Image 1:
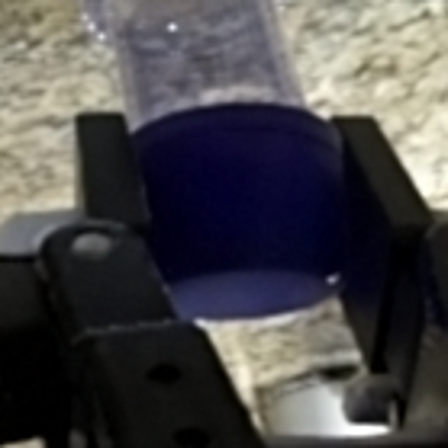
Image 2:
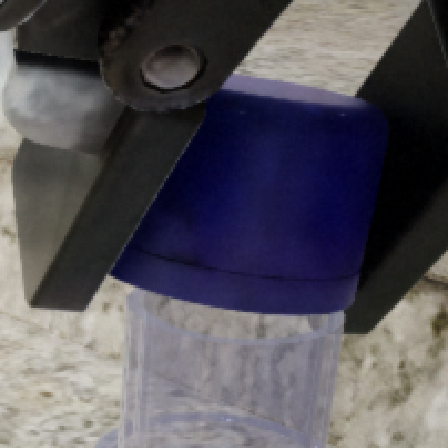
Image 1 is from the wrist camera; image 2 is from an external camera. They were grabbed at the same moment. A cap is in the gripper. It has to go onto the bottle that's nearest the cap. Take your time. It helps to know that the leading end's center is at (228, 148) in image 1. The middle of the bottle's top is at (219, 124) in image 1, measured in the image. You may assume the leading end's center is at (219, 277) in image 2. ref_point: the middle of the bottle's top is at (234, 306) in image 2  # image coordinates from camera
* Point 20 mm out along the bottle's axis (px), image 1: (248, 256)
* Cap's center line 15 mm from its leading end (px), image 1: (236, 249)
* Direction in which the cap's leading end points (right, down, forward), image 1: [0.00, -0.91, 0.42]
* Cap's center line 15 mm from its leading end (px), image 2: (244, 148)
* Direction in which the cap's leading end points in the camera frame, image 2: [-0.14, 0.93, 0.35]
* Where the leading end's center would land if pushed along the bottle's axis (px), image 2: (217, 300)
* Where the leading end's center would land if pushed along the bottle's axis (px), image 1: (224, 130)
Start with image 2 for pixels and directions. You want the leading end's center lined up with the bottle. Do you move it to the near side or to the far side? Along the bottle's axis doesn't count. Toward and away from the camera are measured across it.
Near side
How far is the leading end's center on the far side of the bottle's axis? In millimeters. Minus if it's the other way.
1.7
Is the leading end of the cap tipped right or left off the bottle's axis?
Left
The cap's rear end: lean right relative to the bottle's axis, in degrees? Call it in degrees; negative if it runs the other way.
6
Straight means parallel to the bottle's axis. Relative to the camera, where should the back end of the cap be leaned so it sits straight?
Toward the camera
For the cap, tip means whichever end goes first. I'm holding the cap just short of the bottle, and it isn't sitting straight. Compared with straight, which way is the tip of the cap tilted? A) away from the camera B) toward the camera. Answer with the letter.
B
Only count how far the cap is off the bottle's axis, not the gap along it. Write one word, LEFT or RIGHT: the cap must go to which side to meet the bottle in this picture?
RIGHT
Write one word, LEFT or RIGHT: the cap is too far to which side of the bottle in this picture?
LEFT
